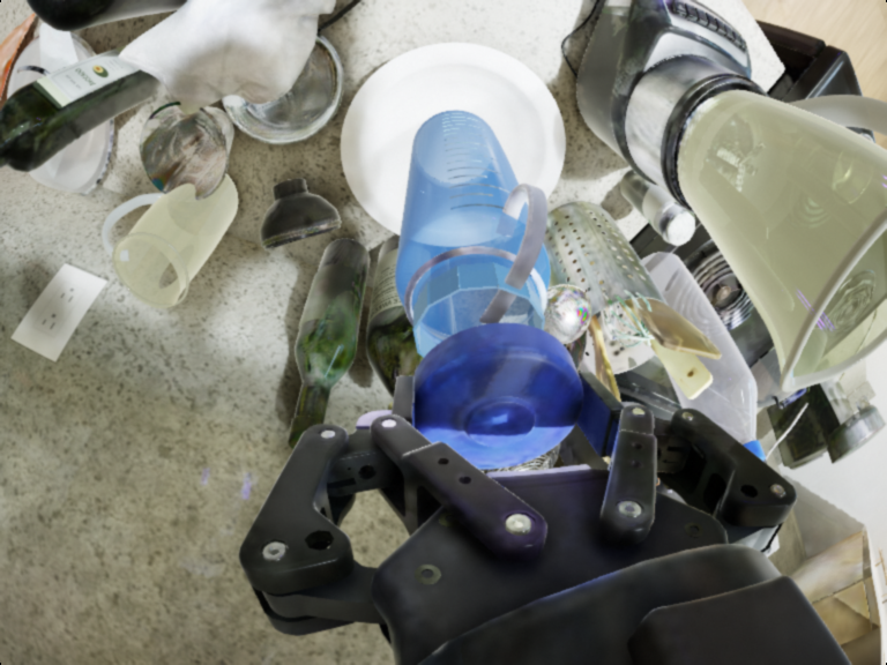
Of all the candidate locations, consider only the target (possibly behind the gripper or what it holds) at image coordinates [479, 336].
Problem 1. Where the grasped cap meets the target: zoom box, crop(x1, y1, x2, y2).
crop(380, 230, 620, 470)
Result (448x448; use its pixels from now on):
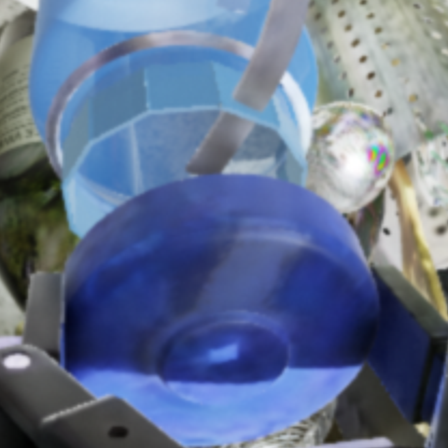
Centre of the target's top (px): [185, 199]
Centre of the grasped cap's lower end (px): [215, 295]
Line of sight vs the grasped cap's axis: 42°
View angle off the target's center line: 49°
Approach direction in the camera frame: [-0.03, -0.74, 0.68]
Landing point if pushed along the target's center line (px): [200, 194]

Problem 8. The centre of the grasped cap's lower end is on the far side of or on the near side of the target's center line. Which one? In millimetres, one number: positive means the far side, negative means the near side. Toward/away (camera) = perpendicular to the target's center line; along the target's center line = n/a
-1.0

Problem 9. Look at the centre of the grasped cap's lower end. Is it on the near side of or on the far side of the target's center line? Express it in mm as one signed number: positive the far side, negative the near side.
-1.0

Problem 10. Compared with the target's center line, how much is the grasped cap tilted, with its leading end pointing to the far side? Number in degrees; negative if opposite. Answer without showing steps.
+14

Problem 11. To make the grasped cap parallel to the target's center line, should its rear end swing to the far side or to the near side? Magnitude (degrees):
14° to the far side

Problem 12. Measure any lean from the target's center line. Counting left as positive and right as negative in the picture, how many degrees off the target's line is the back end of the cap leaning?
-3°
